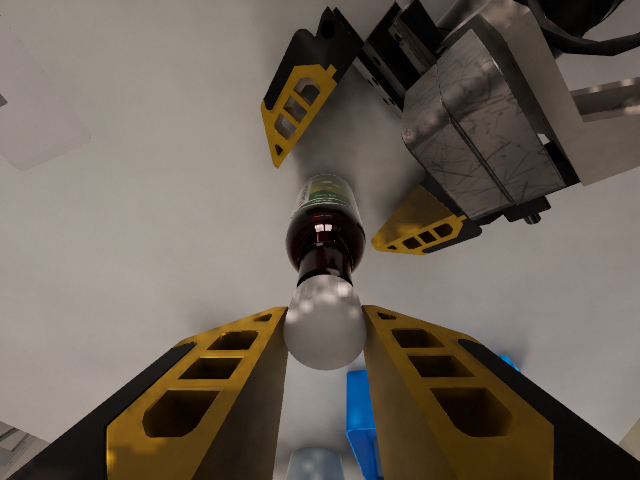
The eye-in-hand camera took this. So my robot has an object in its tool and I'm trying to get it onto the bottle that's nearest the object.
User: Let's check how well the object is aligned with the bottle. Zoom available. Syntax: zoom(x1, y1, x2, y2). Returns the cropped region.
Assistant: zoom(240, 250, 410, 420)
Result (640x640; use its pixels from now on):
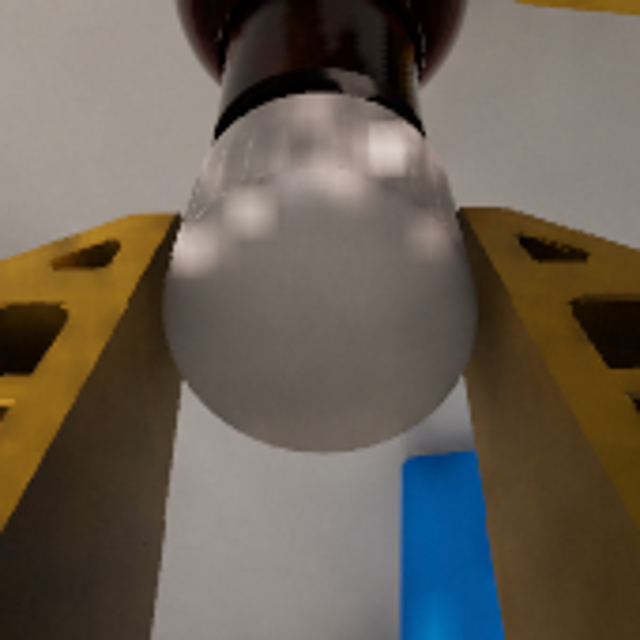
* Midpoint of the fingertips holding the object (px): [320, 250]
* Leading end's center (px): [321, 215]

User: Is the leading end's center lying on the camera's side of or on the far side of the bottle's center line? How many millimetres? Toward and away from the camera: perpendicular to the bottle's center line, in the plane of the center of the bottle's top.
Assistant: 2.7 mm to the far side

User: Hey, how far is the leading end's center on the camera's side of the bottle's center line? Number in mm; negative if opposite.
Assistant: -2.7
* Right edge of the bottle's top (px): [428, 154]
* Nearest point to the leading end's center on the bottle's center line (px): [319, 198]

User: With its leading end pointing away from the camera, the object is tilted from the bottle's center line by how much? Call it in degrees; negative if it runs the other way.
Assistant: 19

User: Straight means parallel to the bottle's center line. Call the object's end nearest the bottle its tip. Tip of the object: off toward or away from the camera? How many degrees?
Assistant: Away, 19°

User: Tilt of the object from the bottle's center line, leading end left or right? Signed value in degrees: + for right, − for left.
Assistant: 1
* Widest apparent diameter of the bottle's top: 215 px
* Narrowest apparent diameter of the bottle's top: 160 px
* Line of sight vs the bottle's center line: 43°
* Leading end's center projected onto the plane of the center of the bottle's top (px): [322, 169]
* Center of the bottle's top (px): [319, 153]
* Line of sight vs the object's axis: 29°
